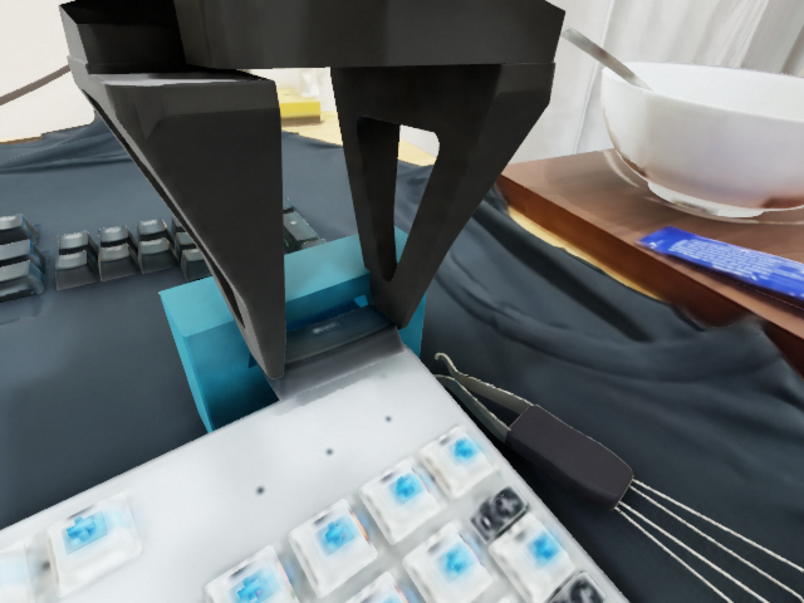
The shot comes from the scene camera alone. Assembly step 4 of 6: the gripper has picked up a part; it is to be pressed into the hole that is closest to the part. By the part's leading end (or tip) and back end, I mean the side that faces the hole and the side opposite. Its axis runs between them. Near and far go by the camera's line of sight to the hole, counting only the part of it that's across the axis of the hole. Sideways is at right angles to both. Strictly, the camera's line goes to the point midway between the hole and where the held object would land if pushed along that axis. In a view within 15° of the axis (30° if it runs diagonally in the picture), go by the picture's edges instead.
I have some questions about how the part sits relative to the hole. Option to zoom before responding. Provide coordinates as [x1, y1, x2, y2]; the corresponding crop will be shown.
[190, 220, 420, 450]
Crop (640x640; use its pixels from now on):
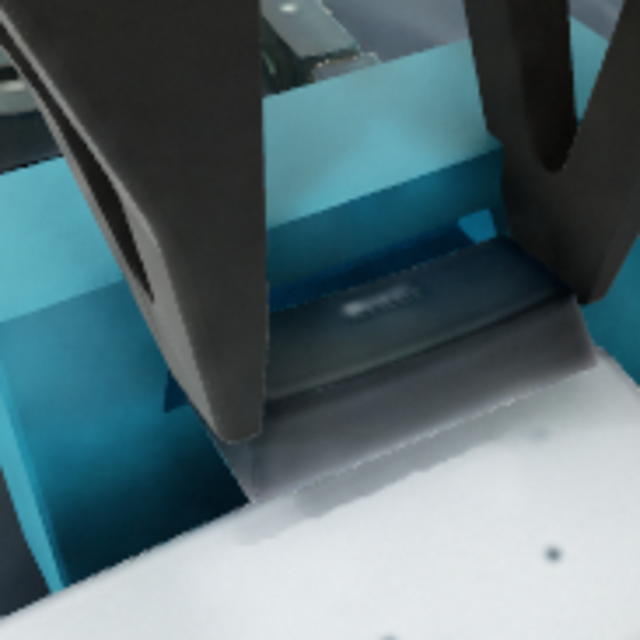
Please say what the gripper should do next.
Twist the part 3° counterclockwise, as seen from its back end. Shift the part 1 mm left and 1 mm towards the camera. Then push it straight in.
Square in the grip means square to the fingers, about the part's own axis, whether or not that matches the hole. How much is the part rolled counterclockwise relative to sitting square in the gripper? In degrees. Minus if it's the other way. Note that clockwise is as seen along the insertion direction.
-1
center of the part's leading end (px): x=362, y=303
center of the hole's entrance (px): x=345, y=301
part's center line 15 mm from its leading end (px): x=429, y=379
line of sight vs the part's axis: 45°
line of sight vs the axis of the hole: 46°
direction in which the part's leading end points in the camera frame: [-0.59, -0.49, 0.64]
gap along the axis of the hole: 1 mm
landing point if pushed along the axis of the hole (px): x=357, y=298
